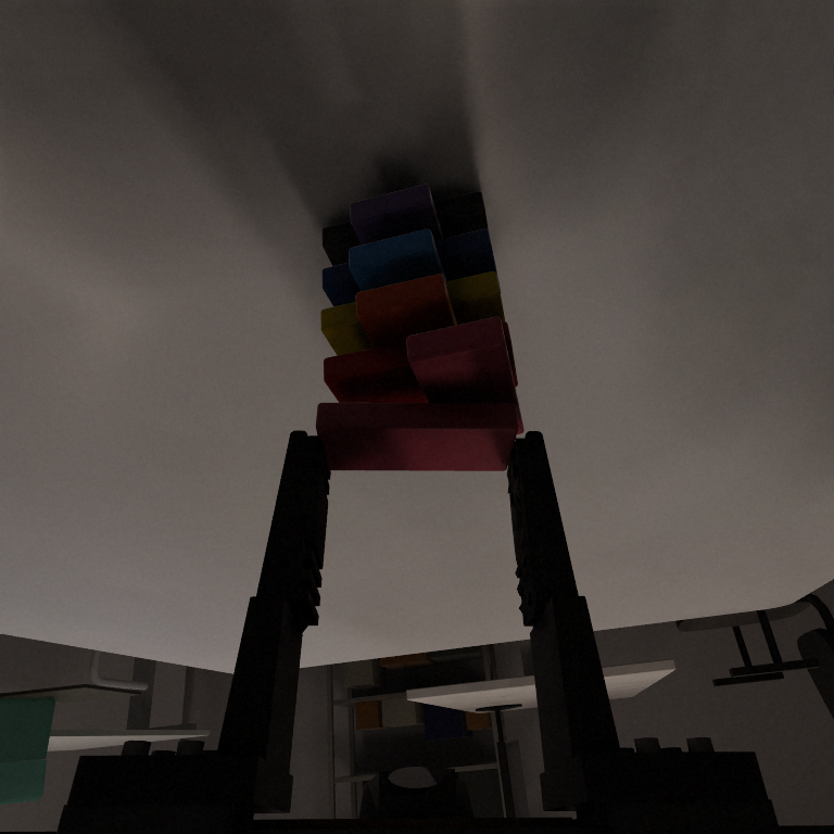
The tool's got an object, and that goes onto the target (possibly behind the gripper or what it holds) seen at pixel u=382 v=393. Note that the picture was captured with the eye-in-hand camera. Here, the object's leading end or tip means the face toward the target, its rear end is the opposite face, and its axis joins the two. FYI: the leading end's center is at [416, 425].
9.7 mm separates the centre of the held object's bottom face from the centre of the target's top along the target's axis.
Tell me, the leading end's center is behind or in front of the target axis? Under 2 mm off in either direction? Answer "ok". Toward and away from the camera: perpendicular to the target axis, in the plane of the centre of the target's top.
ok
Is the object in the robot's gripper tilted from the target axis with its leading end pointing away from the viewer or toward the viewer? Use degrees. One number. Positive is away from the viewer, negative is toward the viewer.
+5
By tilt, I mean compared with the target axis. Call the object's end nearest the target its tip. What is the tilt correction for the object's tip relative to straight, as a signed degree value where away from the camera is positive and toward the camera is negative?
-5°
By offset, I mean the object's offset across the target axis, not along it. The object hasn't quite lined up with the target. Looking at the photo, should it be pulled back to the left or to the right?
It should be pulled back to the left.
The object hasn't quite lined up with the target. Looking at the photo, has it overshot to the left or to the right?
It has overshot to the right.
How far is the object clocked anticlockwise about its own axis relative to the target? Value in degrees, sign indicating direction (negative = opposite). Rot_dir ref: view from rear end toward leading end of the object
-14
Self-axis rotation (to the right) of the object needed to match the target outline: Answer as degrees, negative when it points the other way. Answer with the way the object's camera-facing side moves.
-14
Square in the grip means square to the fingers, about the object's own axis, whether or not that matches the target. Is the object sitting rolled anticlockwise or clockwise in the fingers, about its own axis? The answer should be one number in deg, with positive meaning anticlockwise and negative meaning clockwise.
0
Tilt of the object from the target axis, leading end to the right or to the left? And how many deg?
right, 5°
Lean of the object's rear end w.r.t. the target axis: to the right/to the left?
left
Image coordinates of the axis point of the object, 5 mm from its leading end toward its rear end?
[416, 444]
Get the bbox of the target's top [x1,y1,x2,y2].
[321, 361, 437, 420]
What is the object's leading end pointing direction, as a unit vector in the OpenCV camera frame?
[-0.01, -0.84, 0.55]
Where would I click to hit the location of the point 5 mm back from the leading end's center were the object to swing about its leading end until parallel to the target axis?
[418, 445]
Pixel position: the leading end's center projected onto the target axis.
[385, 429]
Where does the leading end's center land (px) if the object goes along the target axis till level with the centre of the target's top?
[412, 389]
